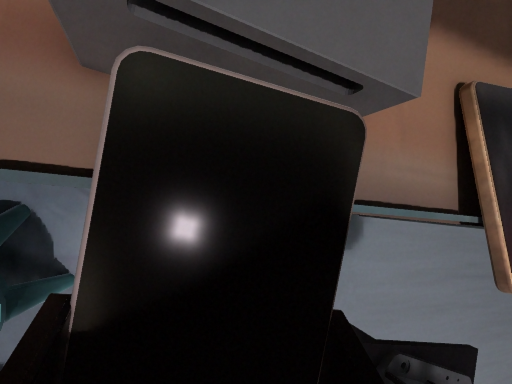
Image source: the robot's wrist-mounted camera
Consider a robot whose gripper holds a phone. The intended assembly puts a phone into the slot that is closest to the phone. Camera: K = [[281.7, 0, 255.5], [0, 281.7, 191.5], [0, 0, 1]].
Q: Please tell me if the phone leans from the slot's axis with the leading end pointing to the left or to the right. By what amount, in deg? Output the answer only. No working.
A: right, 1 deg
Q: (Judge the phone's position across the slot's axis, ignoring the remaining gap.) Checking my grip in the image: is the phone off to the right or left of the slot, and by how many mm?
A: Right, 0.8 mm
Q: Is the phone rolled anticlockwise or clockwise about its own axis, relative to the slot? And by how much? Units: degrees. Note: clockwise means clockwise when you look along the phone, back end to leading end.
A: anticlockwise, 5 deg
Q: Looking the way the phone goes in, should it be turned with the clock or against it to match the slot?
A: With it
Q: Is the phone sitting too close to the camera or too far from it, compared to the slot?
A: Too close
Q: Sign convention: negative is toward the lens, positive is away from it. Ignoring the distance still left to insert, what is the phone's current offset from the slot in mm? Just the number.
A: -4.1
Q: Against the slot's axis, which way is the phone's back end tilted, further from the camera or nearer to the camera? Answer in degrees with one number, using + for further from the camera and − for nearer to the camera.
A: 5
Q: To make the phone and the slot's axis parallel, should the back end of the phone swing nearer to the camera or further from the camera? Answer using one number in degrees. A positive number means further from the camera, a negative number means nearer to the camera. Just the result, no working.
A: -5
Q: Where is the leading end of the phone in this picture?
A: (258, 82)
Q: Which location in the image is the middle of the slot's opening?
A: (260, 54)
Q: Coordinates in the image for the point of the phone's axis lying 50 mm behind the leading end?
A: (226, 252)
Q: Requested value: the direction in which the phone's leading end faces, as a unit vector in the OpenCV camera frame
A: [0.19, -0.98, -0.02]
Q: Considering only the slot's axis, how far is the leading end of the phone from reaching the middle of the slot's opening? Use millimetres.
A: 10.9 mm
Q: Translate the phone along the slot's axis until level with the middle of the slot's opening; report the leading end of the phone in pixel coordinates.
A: (264, 46)
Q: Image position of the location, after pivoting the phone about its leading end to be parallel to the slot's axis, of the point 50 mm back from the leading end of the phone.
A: (228, 255)
